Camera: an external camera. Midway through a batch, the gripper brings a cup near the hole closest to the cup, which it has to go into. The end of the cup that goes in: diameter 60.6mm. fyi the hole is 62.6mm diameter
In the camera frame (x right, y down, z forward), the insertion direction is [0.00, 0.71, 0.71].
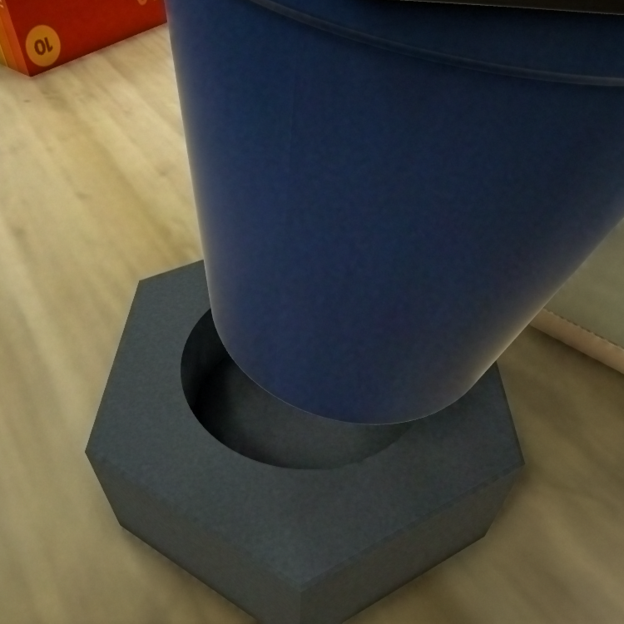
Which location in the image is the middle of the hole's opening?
[305, 357]

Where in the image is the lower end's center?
[350, 306]

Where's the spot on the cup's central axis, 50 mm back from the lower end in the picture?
[420, 63]

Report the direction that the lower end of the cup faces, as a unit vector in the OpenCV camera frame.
[-0.12, 0.67, 0.74]

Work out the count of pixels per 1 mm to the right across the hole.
3.9

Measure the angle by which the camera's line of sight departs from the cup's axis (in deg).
44 degrees

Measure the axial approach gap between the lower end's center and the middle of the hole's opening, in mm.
31.3 mm

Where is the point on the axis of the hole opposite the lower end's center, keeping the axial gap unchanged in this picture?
[307, 264]

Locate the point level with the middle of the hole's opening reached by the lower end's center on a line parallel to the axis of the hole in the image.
[341, 398]

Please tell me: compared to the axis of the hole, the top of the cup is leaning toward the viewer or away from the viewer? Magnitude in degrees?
Toward, 2 degrees

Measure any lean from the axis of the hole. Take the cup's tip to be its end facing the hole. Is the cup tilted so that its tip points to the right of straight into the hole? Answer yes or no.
no

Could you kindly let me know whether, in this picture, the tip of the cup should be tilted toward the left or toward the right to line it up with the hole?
The tip should be tilted toward the right.

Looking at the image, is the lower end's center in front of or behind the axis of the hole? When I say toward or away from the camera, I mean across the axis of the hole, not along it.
In front

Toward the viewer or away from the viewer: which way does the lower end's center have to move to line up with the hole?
Away

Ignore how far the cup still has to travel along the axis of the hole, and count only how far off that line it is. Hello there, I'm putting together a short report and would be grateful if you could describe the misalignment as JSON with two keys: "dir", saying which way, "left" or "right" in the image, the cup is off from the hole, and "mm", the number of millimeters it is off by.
{"dir": "right", "mm": 9.4}
